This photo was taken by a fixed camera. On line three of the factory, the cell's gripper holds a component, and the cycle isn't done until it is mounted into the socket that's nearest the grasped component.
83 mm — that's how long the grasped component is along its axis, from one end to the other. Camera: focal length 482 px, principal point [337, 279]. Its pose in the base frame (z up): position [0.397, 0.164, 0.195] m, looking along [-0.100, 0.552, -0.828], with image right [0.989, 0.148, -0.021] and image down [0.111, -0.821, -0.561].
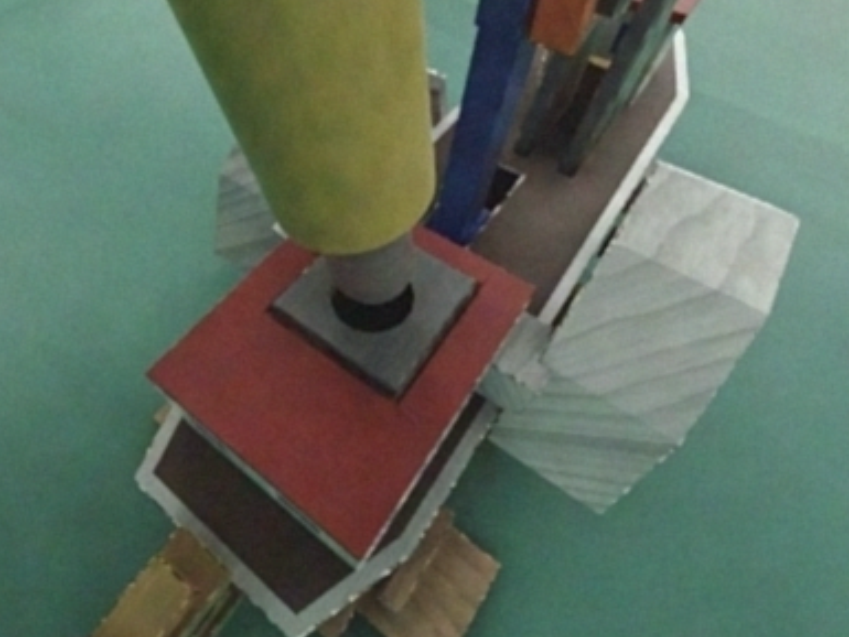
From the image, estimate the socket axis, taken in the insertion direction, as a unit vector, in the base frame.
[0.00, 0.00, -1.00]
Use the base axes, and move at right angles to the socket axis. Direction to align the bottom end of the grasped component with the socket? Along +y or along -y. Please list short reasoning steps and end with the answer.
Move right ≈ -0.3 mm, along [1.00, 0.04, 0.00]
Move farther from the camera ≈ -1.9 mm, along [-0.04, 1.00, 0.00]
y: -0.3 × 0.04 + -1.9 × 1.0 = -1.9 mm
Final answer: -y
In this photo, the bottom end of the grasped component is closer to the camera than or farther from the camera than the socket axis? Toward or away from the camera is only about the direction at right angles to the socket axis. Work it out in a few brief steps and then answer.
Bottom at [375, 274], socket at [372, 295]
Gap along the axis ≈ 3.7 mm
Pushed straight in, it lands at [374, 286]
Its miss has a component of 8.9 px farther from the camera
Scale that way ≈ 4.79 px/mm
Offset = 8.9 / 4.79 = 1.9 mm
Final answer: farther
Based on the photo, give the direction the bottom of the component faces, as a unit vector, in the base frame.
[0.19, 0.04, -0.98]
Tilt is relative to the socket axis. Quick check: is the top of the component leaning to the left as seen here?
Yes.
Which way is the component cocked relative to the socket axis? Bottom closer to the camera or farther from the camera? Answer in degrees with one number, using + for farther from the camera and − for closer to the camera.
2
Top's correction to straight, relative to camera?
2° away from the camera.
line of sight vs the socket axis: 32°
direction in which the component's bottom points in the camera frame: [0.22, 0.54, 0.81]
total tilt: 11°
